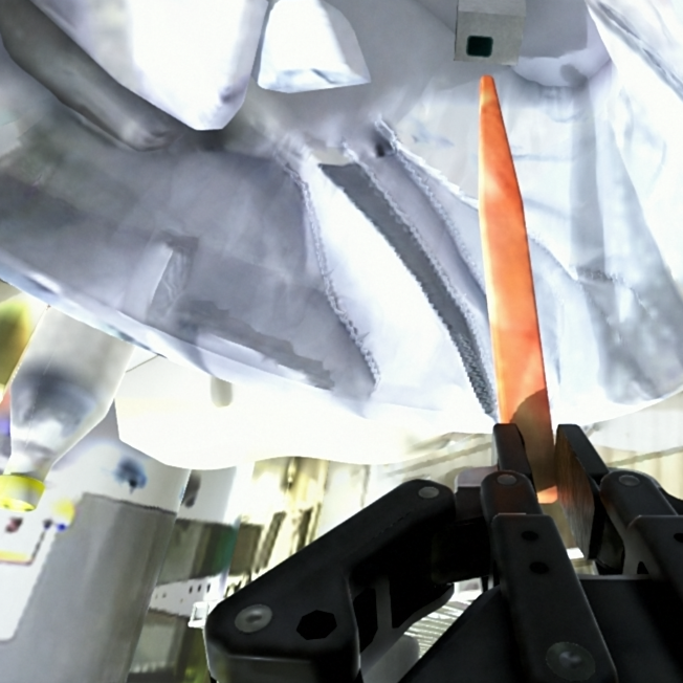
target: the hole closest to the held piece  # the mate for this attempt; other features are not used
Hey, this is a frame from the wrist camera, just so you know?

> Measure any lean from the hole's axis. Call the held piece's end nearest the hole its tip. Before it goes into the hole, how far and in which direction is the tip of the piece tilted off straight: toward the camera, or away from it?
4° toward the camera
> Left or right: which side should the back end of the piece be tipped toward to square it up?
Left
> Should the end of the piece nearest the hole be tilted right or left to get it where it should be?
right
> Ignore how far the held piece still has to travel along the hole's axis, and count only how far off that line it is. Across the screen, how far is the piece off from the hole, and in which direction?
3.5 mm to the right
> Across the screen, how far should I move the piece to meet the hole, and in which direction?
3.5 mm to the left
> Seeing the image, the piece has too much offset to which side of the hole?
The right
